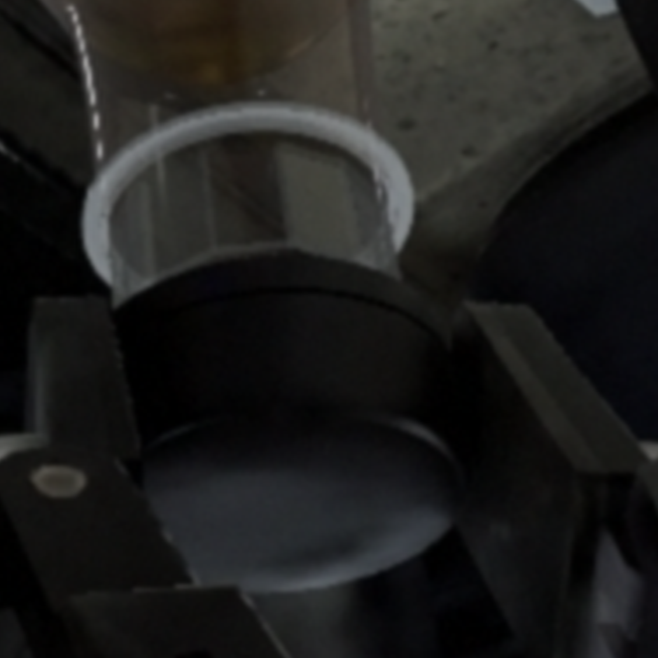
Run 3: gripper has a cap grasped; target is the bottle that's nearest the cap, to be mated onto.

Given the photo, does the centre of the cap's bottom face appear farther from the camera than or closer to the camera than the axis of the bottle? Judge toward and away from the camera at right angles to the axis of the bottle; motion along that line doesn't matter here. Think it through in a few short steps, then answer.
Leading end at [260, 361], bottle at [259, 333]
Gap along the axis ≈ 8.5 mm
Pushed straight on, it lands at [252, 298]
Its miss has a component of 35.9 px closer to the camera
Scale that way ≈ 5.46 px/mm
Offset = 35.9 / 5.46 = 6.6 mm
Answer: Closer
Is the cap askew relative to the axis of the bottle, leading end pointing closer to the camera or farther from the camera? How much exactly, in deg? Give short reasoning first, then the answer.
If it were straight, the cap would be seen about 54° from end-on
It's seen about 56° from end-on
Its back end leans 56 - 54 = 2° farther from the camera, so its leading end points closer to the camera
Answer: 2° closer
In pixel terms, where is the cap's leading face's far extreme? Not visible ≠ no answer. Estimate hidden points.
[272, 455]
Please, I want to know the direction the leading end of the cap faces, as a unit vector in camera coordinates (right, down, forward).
[-0.01, -0.75, 0.66]
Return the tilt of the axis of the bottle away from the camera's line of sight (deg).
53
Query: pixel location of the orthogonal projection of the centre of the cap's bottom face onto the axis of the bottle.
[267, 395]
